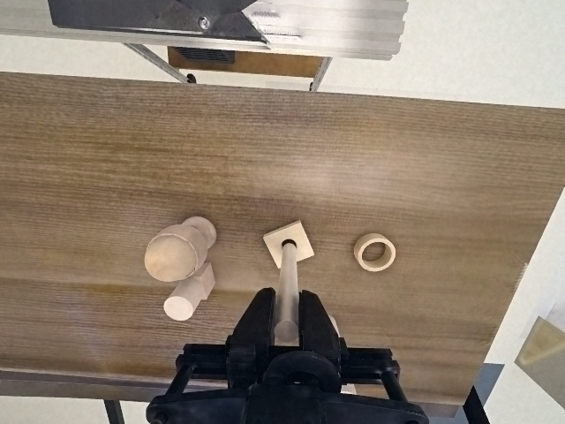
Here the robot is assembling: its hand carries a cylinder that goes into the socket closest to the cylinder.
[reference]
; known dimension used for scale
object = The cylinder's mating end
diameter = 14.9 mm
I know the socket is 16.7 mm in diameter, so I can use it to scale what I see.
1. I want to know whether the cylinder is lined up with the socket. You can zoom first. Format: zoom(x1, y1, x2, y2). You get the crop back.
zoom(250, 210, 350, 310)
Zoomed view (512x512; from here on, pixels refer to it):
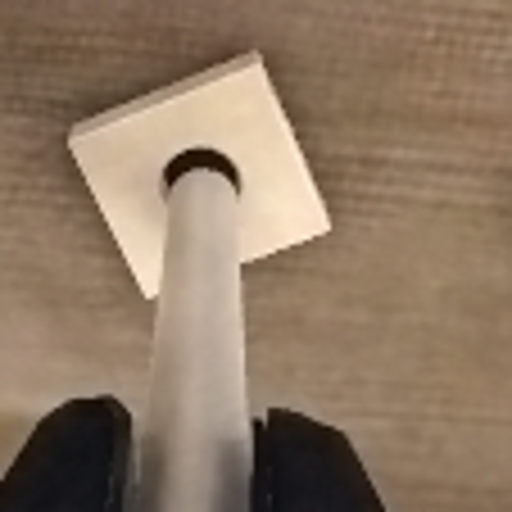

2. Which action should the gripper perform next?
Swing the cylinder's rear end 5° farther from the camera, pivoting on its leading end. Shift the cylinder 3.5 mm closer to the camera. Then push it straight in.

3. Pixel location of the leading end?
[203, 200]

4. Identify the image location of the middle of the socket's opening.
[200, 184]

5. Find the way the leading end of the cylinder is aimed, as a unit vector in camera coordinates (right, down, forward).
[0.03, -0.21, 0.98]

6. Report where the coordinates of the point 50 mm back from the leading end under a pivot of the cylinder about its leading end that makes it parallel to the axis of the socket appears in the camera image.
[205, 332]

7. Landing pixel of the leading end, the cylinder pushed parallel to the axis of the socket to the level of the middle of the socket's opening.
[202, 199]
